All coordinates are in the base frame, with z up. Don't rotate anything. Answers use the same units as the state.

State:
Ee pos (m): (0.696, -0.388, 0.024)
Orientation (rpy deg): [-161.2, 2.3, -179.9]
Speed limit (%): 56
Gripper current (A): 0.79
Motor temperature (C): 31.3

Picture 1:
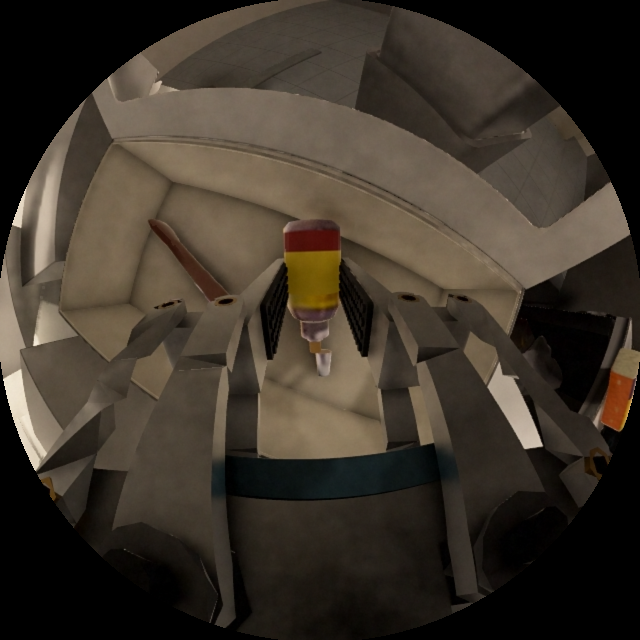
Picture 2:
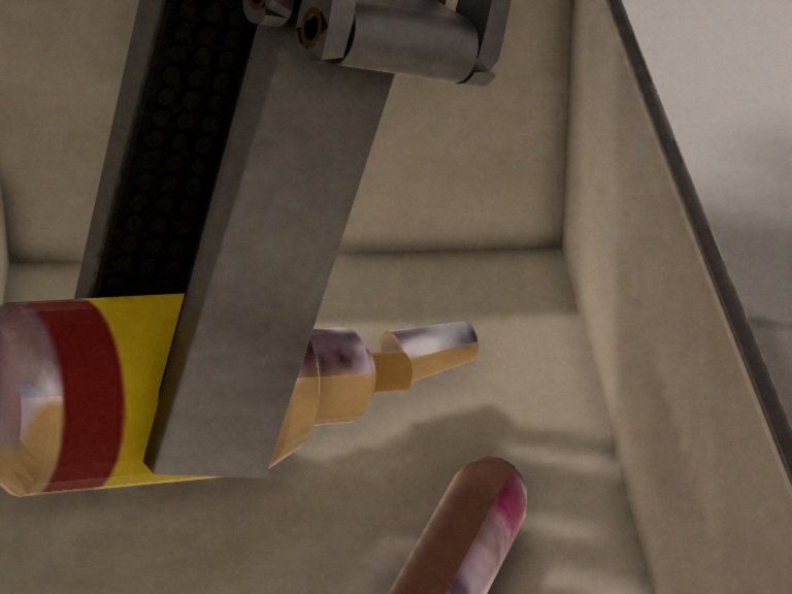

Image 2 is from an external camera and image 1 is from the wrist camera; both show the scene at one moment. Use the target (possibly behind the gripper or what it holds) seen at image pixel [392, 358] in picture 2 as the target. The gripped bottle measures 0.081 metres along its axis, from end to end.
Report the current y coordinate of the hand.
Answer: -0.388 m
